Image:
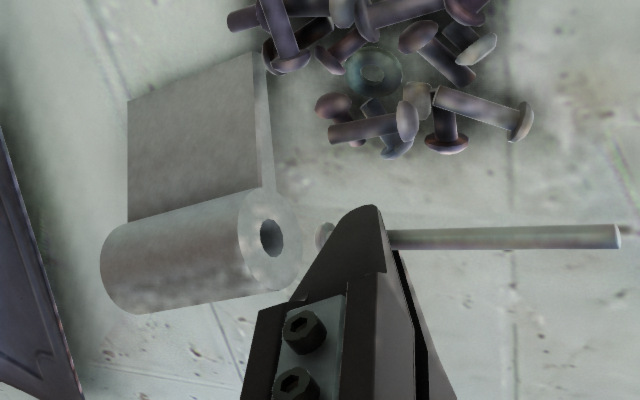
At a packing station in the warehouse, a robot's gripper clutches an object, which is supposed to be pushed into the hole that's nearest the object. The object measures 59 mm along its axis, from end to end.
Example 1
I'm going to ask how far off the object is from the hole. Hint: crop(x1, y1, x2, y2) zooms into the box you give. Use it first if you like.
crop(200, 110, 460, 370)
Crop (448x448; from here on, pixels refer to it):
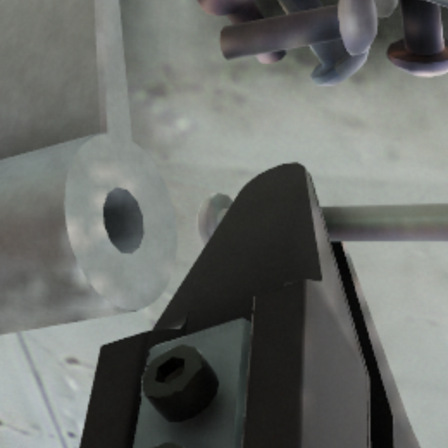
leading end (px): (206, 222)
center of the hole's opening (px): (123, 220)
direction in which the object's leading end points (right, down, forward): [-0.73, 0.05, 0.68]
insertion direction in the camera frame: [-0.82, 0.20, 0.54]
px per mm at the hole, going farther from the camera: 4.9
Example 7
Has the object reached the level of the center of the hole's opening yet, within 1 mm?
no
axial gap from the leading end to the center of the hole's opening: 13.8 mm
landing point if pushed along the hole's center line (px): (113, 242)
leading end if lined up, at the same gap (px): (215, 200)
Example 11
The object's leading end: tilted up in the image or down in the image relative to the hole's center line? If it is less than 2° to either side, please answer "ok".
up
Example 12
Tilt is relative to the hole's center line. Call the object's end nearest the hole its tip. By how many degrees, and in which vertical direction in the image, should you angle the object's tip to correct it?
8° down
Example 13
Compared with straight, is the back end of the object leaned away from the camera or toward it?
Toward the camera
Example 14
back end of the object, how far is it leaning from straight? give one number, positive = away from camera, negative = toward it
-10°
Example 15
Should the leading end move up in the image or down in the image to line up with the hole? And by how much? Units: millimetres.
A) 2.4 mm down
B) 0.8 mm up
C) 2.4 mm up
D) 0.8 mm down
C
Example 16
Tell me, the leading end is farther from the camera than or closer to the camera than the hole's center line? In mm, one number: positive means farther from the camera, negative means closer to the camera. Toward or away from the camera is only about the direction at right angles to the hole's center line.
-2.9
